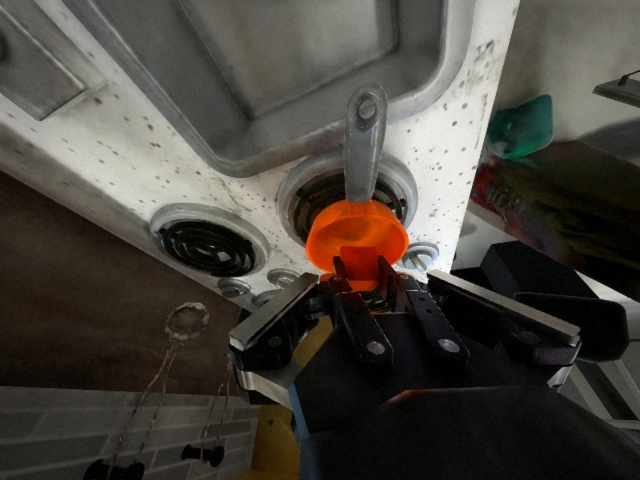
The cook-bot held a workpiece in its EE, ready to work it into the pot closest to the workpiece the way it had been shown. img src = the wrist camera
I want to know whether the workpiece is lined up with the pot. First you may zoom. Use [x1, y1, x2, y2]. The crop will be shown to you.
[310, 170, 480, 340]
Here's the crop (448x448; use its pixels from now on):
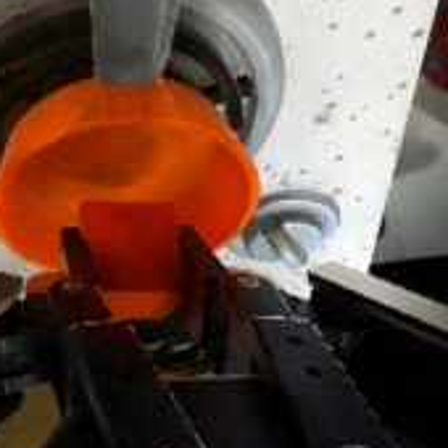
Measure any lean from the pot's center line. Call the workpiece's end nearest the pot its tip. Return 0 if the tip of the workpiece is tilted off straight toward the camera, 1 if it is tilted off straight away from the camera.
0
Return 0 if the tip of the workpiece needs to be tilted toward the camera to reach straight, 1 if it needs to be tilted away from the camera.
1
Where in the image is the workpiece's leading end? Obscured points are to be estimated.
[119, 221]
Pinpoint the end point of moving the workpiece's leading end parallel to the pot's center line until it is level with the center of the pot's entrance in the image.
[118, 214]
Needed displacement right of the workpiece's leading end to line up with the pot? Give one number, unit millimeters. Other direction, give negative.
+0.6
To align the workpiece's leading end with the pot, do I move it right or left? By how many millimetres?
right, 0.6 mm
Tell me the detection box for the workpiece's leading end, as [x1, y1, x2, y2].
[69, 199, 176, 239]
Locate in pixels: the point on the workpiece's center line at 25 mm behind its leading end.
[127, 294]
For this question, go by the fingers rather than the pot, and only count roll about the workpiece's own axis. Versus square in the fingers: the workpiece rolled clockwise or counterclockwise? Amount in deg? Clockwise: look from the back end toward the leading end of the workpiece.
clockwise, 3°
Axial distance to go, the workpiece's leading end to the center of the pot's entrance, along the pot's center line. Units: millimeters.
2.9 mm
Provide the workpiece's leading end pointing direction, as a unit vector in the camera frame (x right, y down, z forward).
[-0.01, -0.87, 0.50]
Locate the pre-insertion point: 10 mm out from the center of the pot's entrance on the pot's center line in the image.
[123, 239]
